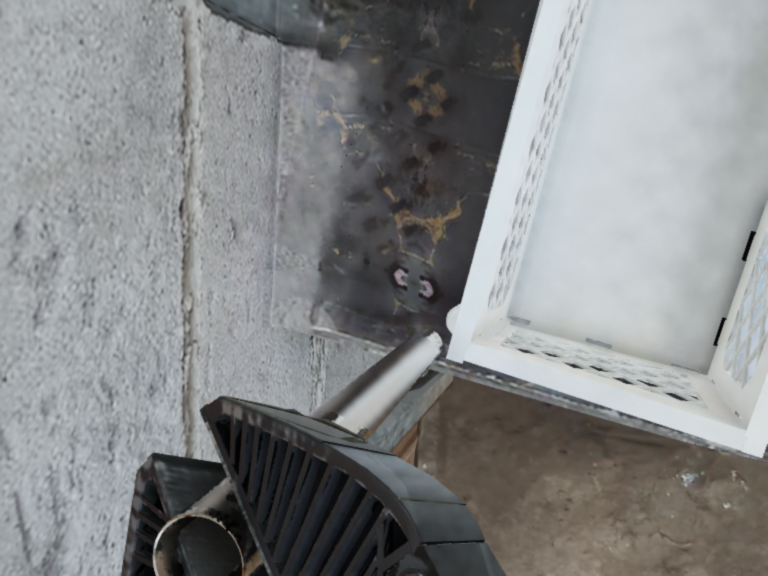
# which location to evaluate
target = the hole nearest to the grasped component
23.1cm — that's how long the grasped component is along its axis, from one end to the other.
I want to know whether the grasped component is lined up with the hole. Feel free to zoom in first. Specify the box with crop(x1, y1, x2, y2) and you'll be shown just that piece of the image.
crop(380, 240, 530, 390)
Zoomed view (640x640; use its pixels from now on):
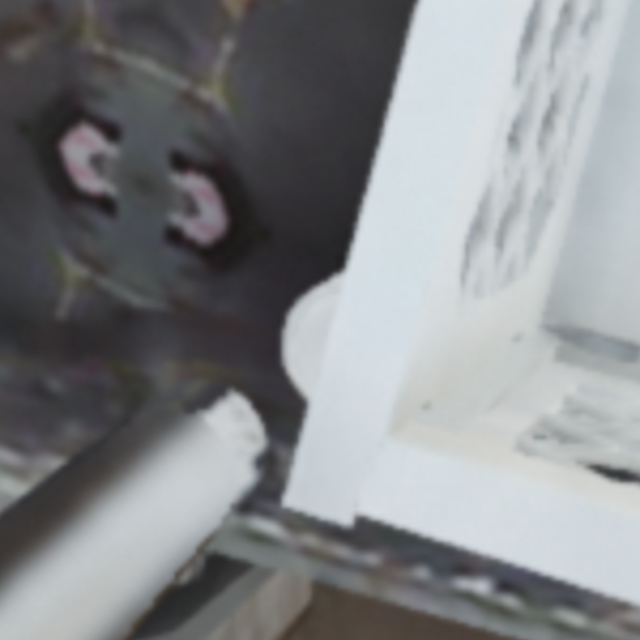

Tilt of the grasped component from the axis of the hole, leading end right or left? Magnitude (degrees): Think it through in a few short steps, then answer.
Leading end at (198, 447)
50 mm back along its center line: (119, 523)
If it were straight, that would be at (73, 531)
The difference has a component of 45.2 px right
At about 9.94 px/mm, that's 45.2 / 9.94 = 4.5 mm
Its tail end leans asin(4.5 / 50) = 5° that way, so its leading end points left
Answer: Left, 5°

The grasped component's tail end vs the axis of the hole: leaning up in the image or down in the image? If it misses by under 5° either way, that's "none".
none

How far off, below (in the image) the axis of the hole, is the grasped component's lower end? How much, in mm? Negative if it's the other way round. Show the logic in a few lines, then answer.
Leading end at (198, 447), hole at (348, 348)
Gap along the axis ≈ 102.1 mm
Pushed straight in, it lands at (366, 335)
Its miss has a component of 13.7 px up in the image
Scale that way ≈ 6.75 px/mm
Offset = 13.7 / 6.75 = 2.0 mm
Answer: -2.0

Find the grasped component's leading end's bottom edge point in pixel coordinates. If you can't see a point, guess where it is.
(197, 516)

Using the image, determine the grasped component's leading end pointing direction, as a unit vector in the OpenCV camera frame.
[0.21, -0.06, 0.98]
